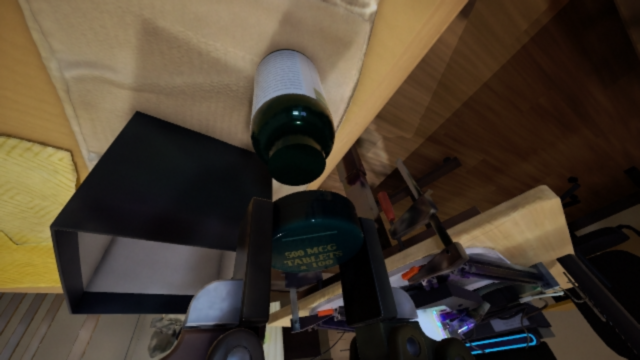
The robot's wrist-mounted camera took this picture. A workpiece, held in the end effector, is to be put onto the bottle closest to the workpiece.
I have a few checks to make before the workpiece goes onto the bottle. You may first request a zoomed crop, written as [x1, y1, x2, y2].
[220, 100, 430, 310]
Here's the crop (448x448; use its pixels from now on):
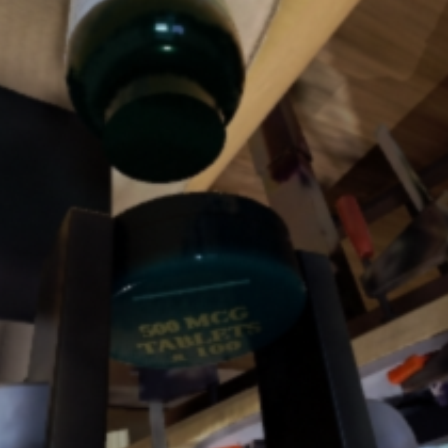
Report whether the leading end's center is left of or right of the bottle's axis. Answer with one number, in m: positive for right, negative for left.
0.0022
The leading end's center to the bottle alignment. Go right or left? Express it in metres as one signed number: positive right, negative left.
-0.0022
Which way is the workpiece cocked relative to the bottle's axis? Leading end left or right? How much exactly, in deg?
0.1° left
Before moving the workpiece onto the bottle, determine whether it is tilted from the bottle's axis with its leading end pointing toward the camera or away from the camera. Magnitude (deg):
0.6° away
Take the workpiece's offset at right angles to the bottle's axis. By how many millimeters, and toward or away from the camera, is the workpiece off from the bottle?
2.1 mm toward the camera.
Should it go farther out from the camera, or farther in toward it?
Farther out from the camera, 2.1 mm.
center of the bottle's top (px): x=165, y=142
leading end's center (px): x=189, y=257
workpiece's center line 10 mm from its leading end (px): x=195, y=303
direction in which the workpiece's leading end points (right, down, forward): [-0.14, -0.72, 0.68]
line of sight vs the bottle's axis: 43.7°
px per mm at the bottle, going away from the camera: 3.0
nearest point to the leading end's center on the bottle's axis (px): x=178, y=264
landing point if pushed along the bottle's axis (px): x=173, y=135
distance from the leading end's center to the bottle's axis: 0.0031 m
